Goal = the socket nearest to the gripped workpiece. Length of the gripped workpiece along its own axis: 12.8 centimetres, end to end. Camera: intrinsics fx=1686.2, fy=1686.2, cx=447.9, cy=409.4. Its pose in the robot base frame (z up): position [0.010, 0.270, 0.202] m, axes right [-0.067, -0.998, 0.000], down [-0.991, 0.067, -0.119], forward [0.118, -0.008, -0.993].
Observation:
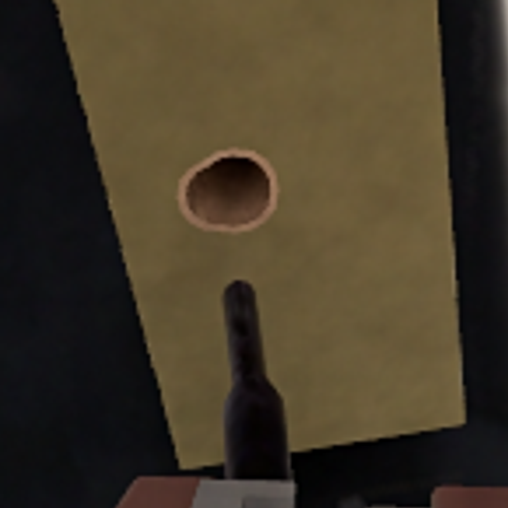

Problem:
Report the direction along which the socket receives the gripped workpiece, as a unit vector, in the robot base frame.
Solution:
[0.82, 0.11, -0.57]
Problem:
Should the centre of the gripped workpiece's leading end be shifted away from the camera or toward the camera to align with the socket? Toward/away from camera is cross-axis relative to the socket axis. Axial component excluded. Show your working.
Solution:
Leading end at (238, 295), socket at (230, 192)
Gap along the axis ≈ 2.5 mm
Pushed straight in, it lands at (235, 268)
Its miss has a component of 76.0 px away from the camera
Scale that way ≈ 12.41 px/mm
Offset = 76.0 / 12.41 = 6.1 mm
Final answer: Toward
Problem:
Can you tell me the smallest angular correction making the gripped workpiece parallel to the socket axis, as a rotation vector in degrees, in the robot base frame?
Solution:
[0, -2, -1]
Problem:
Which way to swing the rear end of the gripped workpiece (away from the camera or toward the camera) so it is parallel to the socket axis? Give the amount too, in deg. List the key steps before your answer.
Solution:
If it were straight, the gripped workpiece would be seen about 44° from end-on
It's seen about 42° from end-on
Its rear end leans 44 - 42 = 2° toward the camera, so its leading end points away from the camera
Final answer: Away, 2 degrees
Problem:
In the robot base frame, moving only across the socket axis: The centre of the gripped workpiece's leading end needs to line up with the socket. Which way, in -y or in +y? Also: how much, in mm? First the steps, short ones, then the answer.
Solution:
Move right ≈ 0.3 mm, along [0.07, -0.99, -0.10]
Move away from the camera ≈ -6.1 mm, along [-0.58, 0.04, -0.82]
y: 0.3 × -0.99 + -6.1 × 0.04 = -0.5 mm
Final answer: -y, 0.5 mm
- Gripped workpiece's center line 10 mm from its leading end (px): (254, 411)
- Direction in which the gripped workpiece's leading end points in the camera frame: [-0.18, -0.71, 0.69]
